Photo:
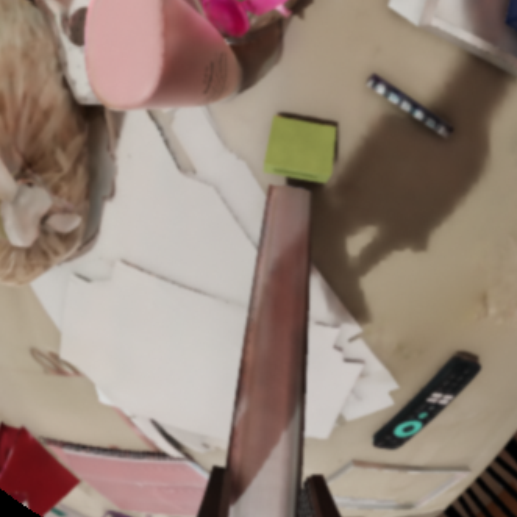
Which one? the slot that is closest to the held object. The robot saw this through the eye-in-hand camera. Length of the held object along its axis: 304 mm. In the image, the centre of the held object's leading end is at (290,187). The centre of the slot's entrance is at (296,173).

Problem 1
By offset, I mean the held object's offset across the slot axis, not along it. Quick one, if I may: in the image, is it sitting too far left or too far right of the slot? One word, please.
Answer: left
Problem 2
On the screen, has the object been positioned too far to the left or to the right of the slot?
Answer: It has been positioned too far to the left.
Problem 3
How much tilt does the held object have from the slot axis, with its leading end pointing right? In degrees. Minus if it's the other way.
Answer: -2
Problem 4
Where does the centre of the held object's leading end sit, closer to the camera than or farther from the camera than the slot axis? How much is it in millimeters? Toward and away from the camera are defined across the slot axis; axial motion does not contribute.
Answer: Unclear from this view: somewhere between 5.0 mm closer and 8.0 mm farther. A closer look or another angle would help.
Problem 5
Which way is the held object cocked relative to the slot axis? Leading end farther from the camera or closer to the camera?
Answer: farther
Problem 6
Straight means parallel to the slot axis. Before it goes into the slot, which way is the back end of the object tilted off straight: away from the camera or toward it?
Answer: The back end is tilted 27° toward the camera.
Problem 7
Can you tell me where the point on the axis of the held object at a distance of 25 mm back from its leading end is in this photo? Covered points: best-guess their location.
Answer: (288,214)
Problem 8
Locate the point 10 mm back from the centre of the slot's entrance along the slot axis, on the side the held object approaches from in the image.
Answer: (294,187)
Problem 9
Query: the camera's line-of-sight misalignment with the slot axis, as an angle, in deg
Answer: 70
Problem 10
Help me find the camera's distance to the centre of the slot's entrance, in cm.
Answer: 24.5 cm
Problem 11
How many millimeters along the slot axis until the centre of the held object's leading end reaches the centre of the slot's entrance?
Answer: 10.5 mm
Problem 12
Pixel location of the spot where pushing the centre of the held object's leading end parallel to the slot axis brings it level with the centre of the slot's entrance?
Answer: (292,174)
